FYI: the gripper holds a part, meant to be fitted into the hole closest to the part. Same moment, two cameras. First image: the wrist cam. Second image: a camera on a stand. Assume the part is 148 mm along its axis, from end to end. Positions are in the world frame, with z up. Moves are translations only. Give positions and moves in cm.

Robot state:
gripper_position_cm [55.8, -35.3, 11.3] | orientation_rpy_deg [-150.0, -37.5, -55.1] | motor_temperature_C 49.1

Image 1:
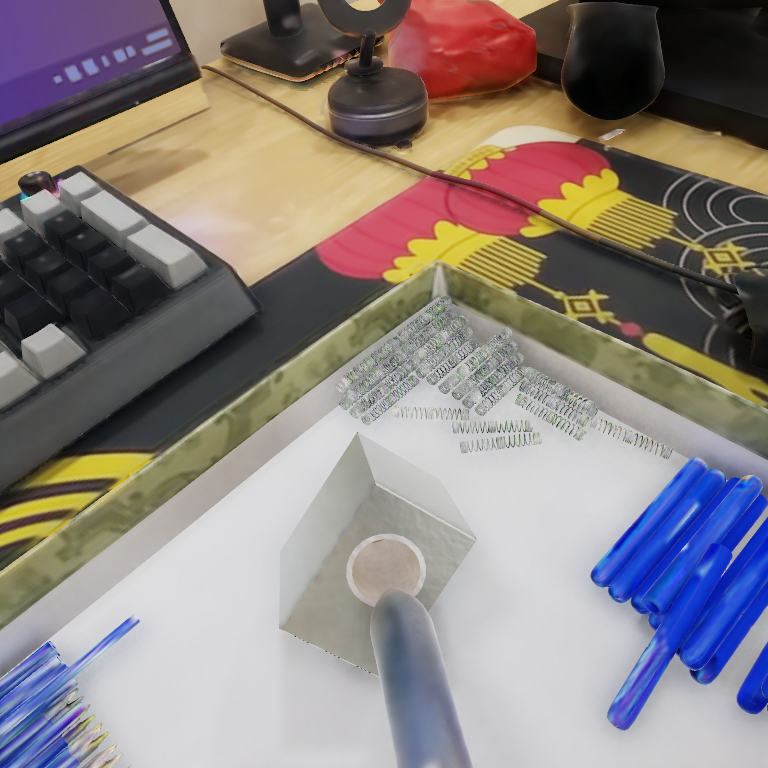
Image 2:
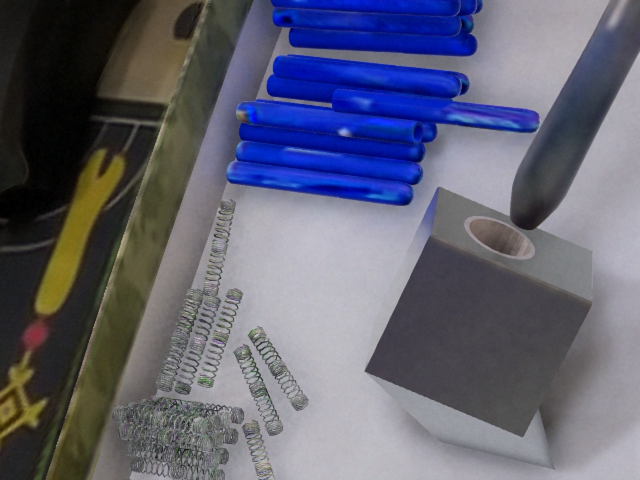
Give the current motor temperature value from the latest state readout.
49.1 C

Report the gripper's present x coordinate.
55.8 cm
